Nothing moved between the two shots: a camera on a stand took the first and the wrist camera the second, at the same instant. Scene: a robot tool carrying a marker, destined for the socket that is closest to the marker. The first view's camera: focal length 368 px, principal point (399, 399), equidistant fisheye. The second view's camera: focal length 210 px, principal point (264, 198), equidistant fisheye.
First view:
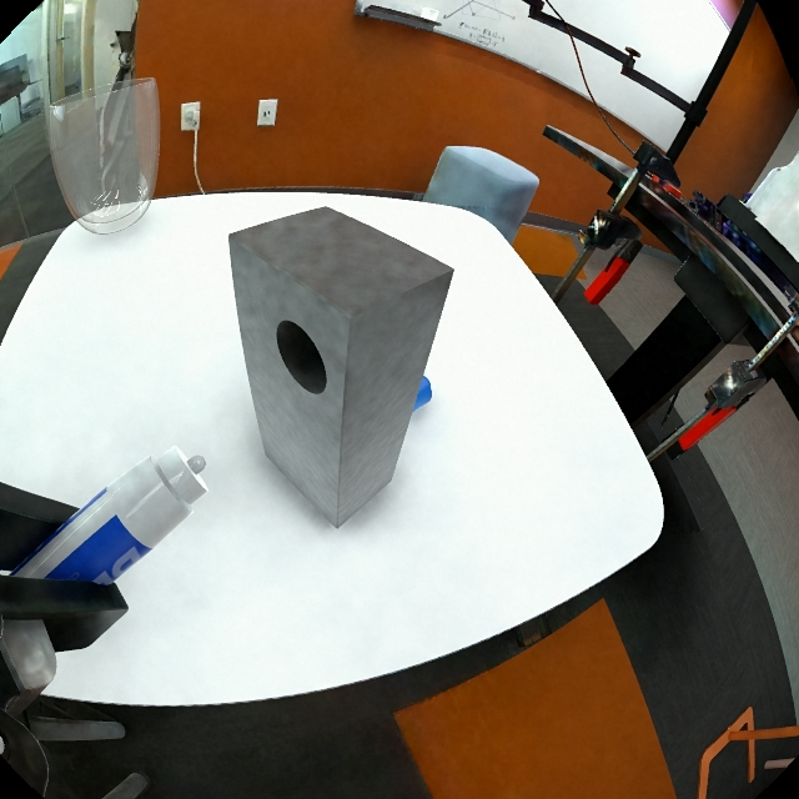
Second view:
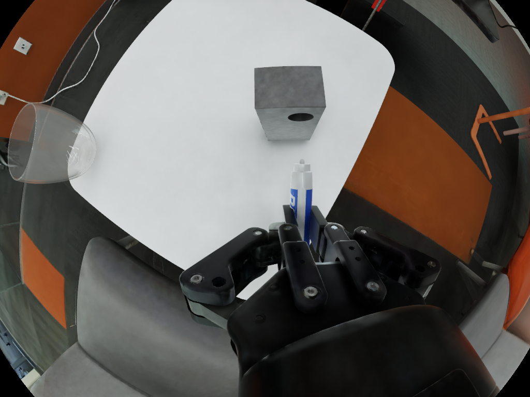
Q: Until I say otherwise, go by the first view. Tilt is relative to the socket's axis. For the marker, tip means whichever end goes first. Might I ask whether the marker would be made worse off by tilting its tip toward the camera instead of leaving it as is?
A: Yes
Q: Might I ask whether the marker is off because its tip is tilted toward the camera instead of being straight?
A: Yes
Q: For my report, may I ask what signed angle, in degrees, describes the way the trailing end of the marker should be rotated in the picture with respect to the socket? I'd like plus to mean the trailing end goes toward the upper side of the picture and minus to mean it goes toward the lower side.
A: +3°
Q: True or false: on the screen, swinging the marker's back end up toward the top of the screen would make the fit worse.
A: False
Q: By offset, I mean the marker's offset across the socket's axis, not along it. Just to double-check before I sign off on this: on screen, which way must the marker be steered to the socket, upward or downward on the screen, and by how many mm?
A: Upward, 7.5 mm
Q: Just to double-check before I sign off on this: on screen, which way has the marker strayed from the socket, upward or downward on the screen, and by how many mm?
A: Downward, 7.5 mm
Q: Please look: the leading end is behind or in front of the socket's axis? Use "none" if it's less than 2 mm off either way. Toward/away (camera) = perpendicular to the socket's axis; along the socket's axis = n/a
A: behind
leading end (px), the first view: (204, 458)
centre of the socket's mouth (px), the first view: (299, 358)
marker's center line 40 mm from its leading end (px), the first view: (80, 559)
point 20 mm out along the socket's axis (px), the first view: (224, 402)
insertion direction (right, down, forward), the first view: [0.65, -0.50, 0.57]
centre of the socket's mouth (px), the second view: (300, 117)
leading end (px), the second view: (302, 159)
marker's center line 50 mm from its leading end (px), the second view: (300, 223)
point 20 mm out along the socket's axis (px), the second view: (302, 144)
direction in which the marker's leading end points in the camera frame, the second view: [0.00, -0.98, -0.20]
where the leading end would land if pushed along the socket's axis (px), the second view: (300, 122)
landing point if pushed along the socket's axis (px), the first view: (302, 393)
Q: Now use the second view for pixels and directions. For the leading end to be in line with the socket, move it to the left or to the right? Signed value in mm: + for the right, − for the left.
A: 0.5
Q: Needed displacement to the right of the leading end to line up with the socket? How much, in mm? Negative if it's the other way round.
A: 0.5
